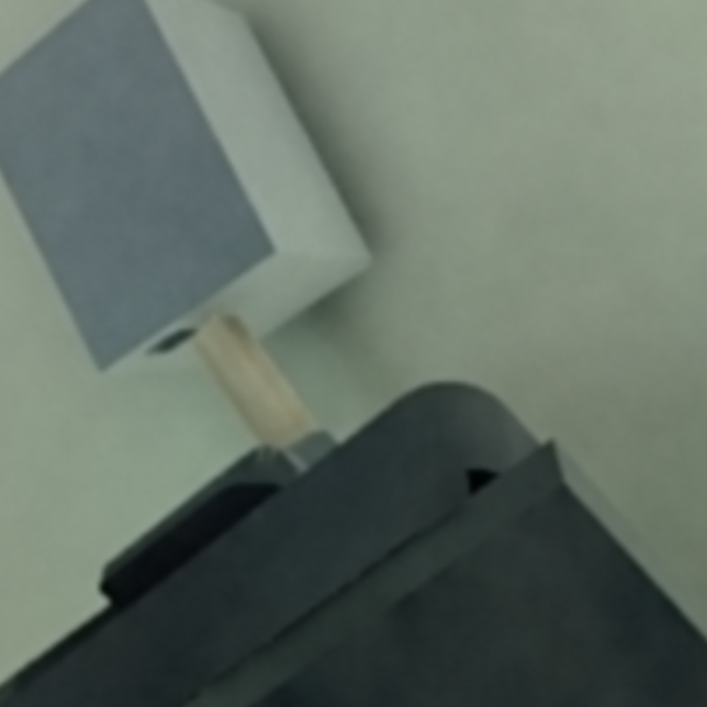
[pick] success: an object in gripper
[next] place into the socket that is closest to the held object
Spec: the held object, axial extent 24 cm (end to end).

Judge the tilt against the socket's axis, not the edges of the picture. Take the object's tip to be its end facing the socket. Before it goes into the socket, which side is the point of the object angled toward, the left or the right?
It's angled toward the left.

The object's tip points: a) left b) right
a

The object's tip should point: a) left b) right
b

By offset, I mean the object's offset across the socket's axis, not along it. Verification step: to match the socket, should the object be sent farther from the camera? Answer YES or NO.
YES

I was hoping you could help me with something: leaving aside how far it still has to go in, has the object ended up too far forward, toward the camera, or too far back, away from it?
forward

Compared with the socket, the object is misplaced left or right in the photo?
Right
